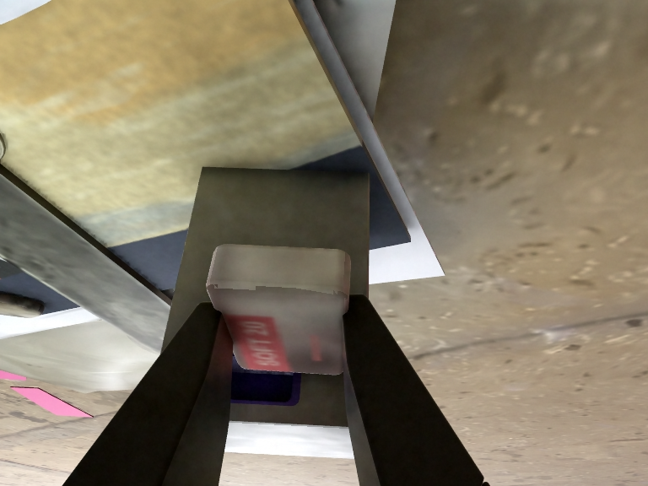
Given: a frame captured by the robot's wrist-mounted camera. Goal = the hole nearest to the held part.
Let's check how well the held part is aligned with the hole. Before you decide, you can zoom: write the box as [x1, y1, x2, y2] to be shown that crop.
[110, 140, 450, 480]
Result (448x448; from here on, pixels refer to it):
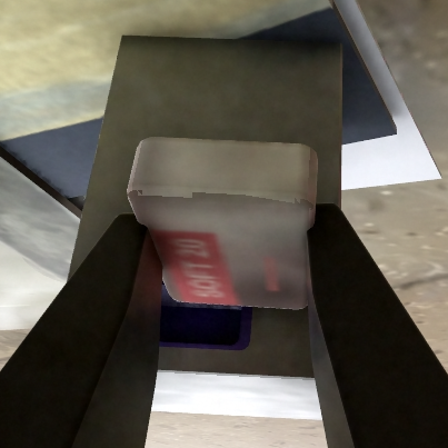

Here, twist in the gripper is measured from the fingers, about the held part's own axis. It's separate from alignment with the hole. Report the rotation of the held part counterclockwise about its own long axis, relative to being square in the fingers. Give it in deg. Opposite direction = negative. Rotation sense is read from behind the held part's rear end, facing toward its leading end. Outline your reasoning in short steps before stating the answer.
Across its leading end, its midline runs from (174, 278) to (310, 286)
Square in the fingers, that would run from (173, 285) to (310, 279)
So it's rolled about 7° clockwise
So: -7

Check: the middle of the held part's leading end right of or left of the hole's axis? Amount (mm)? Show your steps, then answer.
Leading end at (242, 282), hole at (171, 313)
Gap along the axis ≈ 6.9 mm
Pushed straight in, it lands at (244, 298)
Its miss has a component of 74.7 px right
Scale that way ≈ 6.59 px/mm
Offset = 74.7 / 6.59 = 11.3 mm
So: right, 11.3 mm

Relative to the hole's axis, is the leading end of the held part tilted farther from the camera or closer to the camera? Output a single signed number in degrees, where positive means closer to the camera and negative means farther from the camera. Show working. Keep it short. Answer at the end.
Leading end at (242, 282)
30 mm back along its center line: (223, 174)
If it were straight, that would be at (227, 185)
The difference has a component of 11.4 px farther from the camera
At about 7.89 px/mm, that's 11.4 / 7.89 = 1.4 mm
Its rear end leans asin(1.4 / 30) = 3° that way, so its leading end points closer to the camera
So: 3

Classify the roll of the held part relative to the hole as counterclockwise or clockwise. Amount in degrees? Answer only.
clockwise, 1°
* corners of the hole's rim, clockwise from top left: (107, 282), (243, 288), (238, 345), (96, 338)
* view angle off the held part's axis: 24°
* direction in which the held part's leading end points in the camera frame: [0.02, 0.57, 0.82]
